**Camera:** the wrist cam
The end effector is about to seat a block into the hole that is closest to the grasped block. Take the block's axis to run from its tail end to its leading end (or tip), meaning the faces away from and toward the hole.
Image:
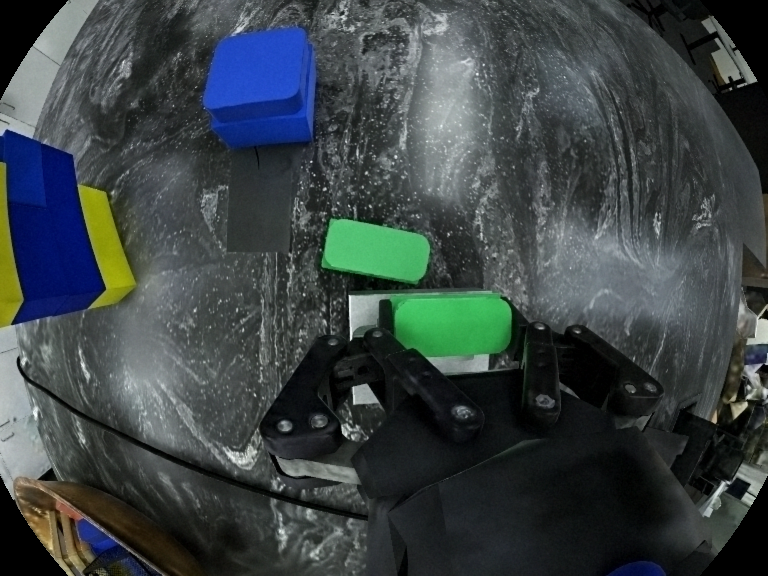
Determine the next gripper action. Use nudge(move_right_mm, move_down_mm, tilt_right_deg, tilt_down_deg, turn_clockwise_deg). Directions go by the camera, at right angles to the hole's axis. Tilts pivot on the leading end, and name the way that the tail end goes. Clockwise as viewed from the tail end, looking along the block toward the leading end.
nudge(-5.6, 14.4, 8, 5, 0)

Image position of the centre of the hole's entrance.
[429, 340]

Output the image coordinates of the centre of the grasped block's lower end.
[441, 319]

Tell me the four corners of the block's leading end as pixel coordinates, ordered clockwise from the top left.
[389, 295], [490, 293], [489, 342], [390, 346]

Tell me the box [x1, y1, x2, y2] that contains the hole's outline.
[378, 312, 476, 367]

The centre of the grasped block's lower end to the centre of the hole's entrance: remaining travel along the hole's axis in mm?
7 mm

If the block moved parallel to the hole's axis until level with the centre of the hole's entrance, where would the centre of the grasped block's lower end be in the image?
[438, 317]
